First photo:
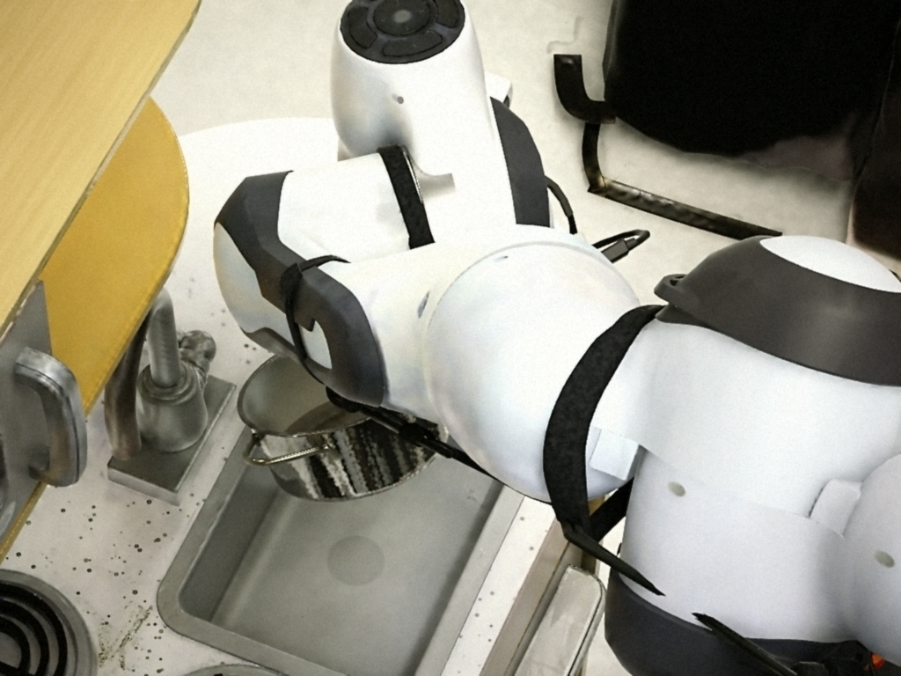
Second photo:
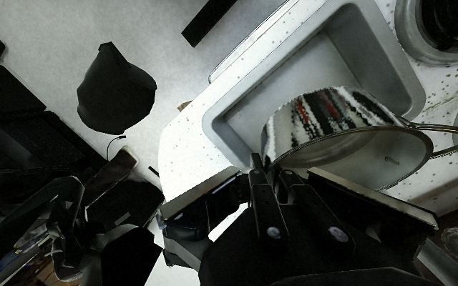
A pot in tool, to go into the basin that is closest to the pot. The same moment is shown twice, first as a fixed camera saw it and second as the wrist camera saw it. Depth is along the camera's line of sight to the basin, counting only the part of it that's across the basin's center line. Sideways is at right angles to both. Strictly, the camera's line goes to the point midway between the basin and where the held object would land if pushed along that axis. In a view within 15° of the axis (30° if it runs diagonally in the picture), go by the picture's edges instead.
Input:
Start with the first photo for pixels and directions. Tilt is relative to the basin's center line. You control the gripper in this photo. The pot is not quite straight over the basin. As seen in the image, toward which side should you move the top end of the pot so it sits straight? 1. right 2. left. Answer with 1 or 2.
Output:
1
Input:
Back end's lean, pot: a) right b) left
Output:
b
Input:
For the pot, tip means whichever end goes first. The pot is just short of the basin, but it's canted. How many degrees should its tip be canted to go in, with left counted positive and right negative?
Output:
+18°
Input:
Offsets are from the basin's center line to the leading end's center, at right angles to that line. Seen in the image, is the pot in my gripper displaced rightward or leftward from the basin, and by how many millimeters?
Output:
Rightward, 4.3 mm
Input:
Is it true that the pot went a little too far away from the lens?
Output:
Yes
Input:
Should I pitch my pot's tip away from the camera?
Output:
Yes.
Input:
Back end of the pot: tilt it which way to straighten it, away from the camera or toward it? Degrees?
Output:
Toward the camera, 27°
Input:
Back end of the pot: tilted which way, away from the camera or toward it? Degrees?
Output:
Away from the camera, 27°
